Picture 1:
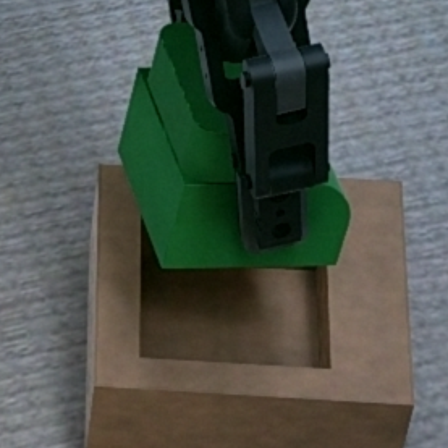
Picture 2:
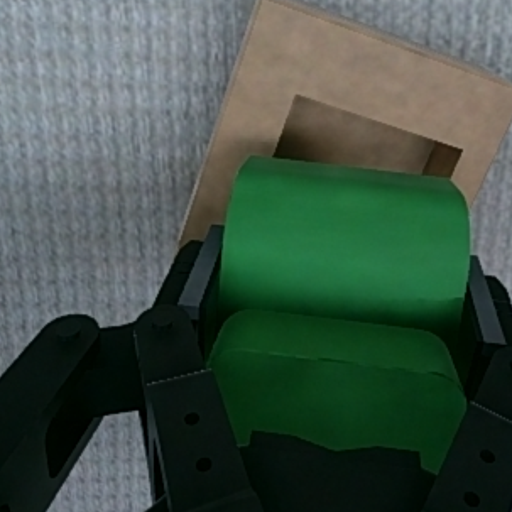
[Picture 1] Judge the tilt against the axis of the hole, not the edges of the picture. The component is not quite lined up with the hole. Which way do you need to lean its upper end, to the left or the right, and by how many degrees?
To the left, 5°

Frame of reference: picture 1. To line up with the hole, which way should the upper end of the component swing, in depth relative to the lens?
Toward the lens

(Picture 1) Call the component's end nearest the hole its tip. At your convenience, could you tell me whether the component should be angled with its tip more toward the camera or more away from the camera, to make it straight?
Away

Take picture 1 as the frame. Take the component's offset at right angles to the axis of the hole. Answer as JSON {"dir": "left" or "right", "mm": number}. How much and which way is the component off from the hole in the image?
{"dir": "left", "mm": 7.8}

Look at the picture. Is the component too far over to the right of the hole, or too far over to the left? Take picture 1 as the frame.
left

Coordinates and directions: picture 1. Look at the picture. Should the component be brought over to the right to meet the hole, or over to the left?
right

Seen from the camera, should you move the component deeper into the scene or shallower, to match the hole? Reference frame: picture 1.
Shallower

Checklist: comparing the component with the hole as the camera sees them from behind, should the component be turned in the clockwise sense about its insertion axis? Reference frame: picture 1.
Yes
